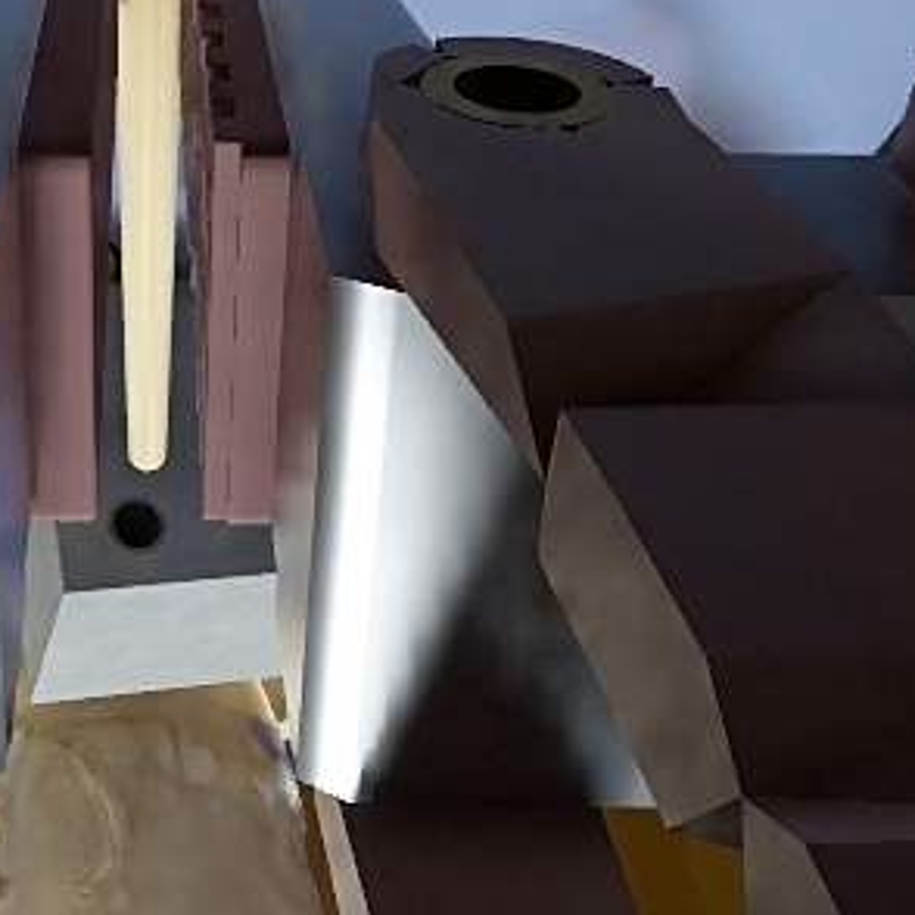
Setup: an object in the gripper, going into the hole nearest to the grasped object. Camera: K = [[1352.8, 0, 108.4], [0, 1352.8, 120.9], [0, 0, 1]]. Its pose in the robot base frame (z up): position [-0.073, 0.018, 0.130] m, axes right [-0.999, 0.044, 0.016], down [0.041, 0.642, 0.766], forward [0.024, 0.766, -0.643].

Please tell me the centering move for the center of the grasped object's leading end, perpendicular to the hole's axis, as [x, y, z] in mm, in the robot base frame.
[0.0, 0.0, 6.2]
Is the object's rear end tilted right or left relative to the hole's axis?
left
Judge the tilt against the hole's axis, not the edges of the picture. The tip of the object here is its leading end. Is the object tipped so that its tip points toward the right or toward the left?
Its tip points toward the right.
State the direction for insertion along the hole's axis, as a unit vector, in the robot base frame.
[0.18, 0.98, 0.00]
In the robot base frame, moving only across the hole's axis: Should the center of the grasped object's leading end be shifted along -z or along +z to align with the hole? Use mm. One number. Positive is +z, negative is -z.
+6.2
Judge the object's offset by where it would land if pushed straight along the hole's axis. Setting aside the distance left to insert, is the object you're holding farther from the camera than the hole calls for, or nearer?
Farther
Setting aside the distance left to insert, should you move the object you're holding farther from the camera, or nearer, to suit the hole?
Nearer
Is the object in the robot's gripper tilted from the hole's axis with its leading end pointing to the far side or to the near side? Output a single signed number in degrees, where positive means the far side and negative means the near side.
+6.3
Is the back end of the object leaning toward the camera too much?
Yes
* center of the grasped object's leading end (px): (147, 455)
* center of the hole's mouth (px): (137, 524)
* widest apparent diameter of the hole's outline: 50 px
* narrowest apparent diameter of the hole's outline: 45 px
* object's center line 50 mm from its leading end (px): (148, 280)
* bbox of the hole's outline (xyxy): [112, 501, 161, 548]
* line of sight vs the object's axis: 23.0 degrees
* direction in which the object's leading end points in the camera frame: [0.02, 0.60, 0.80]
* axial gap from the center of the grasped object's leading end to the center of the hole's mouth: 10.2 mm
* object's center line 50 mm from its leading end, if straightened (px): (216, 261)
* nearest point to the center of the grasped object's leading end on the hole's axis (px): (148, 495)
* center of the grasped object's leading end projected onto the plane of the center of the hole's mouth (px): (136, 485)
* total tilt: 9.8 degrees
